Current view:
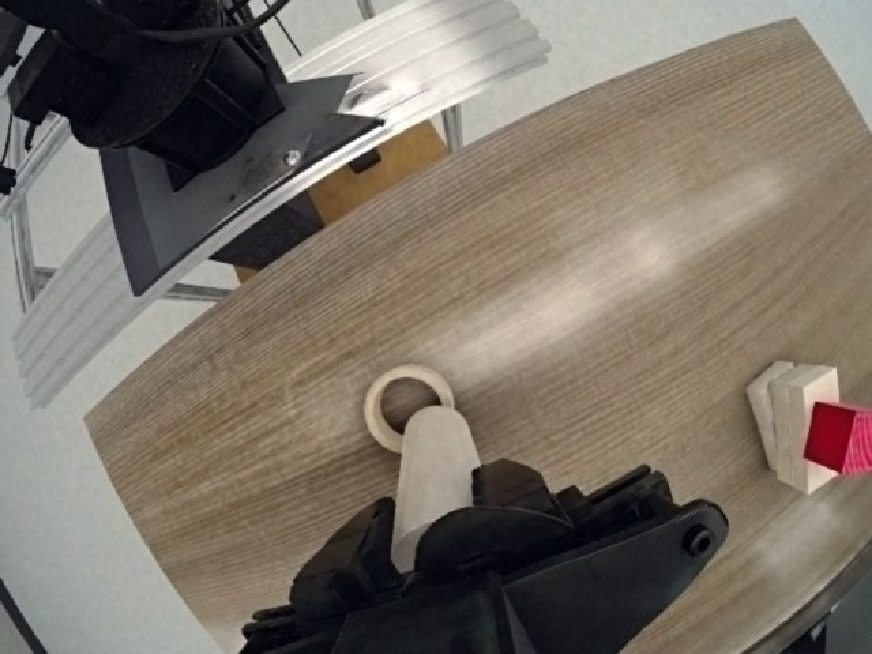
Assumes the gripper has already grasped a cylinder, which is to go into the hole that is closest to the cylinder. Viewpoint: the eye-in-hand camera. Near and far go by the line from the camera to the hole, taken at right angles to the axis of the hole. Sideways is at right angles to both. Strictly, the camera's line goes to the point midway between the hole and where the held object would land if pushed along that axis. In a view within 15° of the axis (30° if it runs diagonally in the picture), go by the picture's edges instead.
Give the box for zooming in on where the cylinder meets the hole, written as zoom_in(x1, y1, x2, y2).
zoom_in(350, 360, 550, 560)
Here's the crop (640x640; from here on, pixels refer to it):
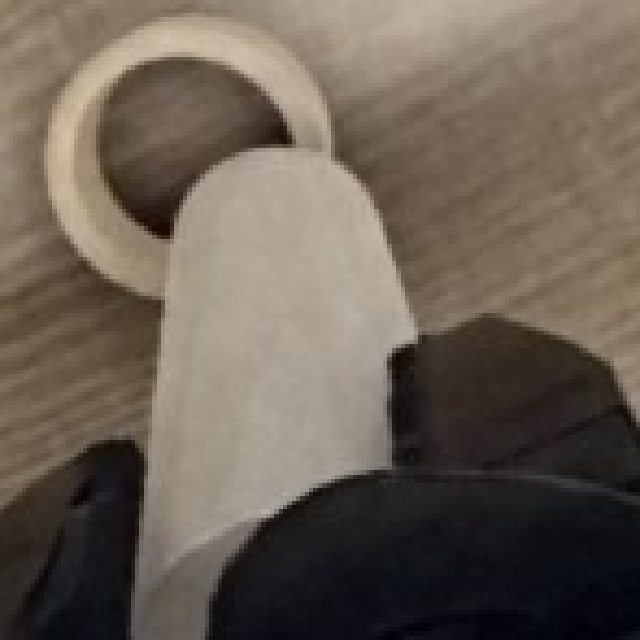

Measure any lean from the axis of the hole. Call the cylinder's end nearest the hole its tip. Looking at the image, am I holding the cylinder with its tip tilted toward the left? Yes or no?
Yes

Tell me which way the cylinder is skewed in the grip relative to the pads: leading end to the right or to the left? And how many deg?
0.2 deg right

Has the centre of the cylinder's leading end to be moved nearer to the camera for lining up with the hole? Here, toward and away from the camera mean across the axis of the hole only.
Yes

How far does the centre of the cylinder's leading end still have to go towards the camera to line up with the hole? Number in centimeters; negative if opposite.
0.30
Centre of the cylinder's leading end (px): [277, 244]
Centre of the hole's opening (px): [183, 168]
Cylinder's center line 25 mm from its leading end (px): [284, 316]
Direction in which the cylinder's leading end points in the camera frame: [-0.03, -0.10, 0.99]
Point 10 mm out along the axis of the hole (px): [171, 184]
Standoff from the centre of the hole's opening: 0.27 cm
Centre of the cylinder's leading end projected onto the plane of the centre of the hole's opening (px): [279, 239]
